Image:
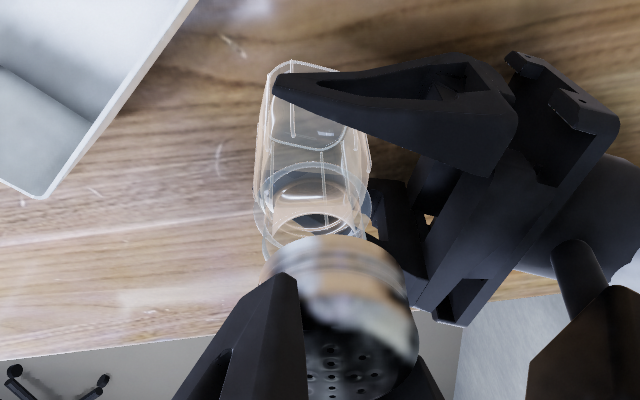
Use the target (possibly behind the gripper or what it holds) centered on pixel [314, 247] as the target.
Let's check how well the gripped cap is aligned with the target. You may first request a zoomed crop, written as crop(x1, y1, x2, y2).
crop(160, 50, 510, 400)
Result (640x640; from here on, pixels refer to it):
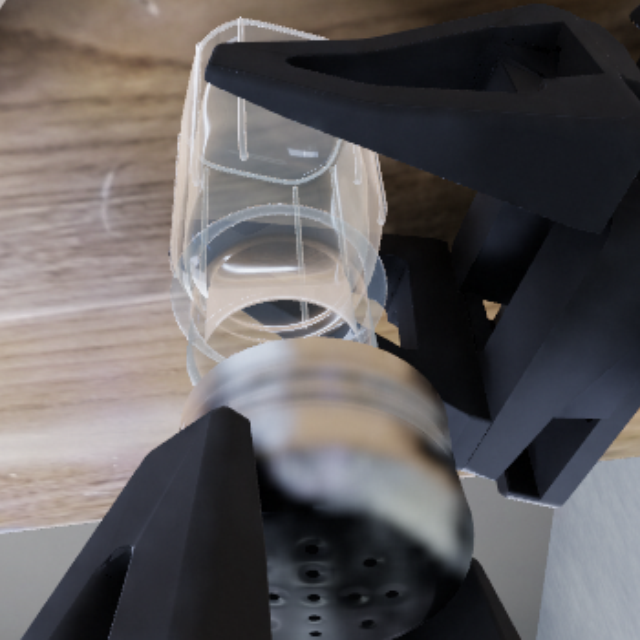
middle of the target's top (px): [282, 361]
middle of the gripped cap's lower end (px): [313, 435]
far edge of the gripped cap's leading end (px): [317, 516]
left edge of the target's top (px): [185, 368]
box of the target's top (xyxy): [186, 287, 377, 425]
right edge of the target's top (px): [379, 355]
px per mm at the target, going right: 6.4
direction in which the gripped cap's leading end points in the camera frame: [0.02, -0.60, 0.80]
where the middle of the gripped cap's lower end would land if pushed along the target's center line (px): [303, 319]
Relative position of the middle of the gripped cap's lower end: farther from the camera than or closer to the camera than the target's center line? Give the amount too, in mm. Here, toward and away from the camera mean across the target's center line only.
closer, 8.4 mm
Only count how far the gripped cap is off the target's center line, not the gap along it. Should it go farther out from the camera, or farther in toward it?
Farther out from the camera, 8.4 mm.
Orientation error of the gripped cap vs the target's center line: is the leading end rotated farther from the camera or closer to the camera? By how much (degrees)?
farther, 1 degree
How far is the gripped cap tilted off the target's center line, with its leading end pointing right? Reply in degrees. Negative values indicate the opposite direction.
4
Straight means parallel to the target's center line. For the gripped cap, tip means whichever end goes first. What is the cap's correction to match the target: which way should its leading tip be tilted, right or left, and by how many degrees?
Left, 4 degrees
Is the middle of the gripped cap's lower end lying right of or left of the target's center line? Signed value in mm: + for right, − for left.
3.6
